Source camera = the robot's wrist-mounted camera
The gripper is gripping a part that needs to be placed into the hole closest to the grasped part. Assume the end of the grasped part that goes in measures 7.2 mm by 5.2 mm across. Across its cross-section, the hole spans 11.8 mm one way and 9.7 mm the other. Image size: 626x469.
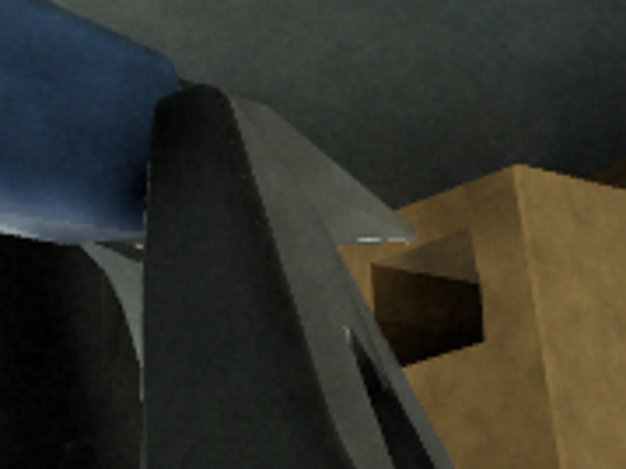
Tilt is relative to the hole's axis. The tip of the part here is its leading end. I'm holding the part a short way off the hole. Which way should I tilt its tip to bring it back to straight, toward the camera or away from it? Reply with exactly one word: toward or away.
toward

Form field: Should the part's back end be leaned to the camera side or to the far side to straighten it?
The back end should be leaned 28° to the far side.

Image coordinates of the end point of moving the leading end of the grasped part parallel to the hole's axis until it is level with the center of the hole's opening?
x=441, y=246

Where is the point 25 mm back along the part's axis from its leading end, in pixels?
x=315, y=212

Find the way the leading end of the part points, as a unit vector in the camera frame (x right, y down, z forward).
[0.35, 0.10, 0.93]

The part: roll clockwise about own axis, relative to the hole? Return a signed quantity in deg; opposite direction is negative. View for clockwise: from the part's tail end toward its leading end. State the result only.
8

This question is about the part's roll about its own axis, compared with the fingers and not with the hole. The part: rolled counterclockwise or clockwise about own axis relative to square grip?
clockwise

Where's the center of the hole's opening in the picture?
x=426, y=301

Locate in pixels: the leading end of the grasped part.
x=395, y=237

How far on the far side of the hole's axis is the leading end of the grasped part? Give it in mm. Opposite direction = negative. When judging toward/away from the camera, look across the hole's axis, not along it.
-0.6

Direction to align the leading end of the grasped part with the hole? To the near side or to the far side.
far side

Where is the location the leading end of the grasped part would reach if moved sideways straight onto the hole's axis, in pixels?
x=379, y=293

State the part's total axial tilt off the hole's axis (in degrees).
28
